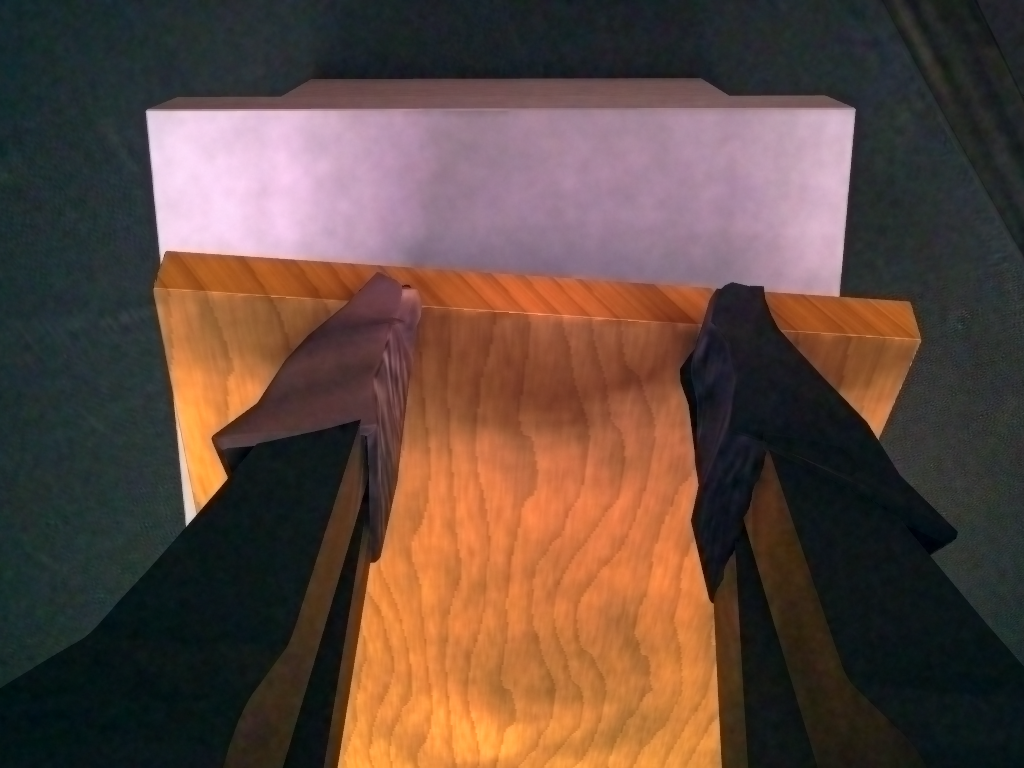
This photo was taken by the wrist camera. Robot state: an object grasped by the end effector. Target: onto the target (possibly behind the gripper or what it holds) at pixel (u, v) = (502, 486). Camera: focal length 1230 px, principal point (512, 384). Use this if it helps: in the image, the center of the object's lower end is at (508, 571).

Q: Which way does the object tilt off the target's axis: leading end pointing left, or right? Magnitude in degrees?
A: 1° right

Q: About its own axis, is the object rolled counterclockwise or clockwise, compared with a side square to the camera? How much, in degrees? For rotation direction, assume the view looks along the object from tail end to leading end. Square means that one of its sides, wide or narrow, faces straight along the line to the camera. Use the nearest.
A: 3° clockwise

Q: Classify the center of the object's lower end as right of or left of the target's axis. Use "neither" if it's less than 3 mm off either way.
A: neither

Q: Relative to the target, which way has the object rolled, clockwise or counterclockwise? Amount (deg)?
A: 4° clockwise

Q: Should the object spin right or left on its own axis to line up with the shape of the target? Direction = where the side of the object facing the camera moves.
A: Left

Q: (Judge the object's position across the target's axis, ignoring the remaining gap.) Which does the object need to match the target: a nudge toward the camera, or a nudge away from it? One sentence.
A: It needs a nudge toward the camera.

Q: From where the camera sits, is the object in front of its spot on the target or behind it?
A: behind

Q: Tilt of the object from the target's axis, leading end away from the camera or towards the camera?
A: Towards

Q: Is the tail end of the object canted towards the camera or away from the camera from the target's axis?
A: Away

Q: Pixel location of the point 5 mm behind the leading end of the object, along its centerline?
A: (507, 598)

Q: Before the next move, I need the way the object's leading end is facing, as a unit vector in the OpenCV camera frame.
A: [0.03, -0.72, 0.69]

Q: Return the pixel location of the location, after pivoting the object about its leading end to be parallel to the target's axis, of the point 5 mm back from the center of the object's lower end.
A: (507, 586)

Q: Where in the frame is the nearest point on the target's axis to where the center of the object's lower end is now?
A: (501, 567)
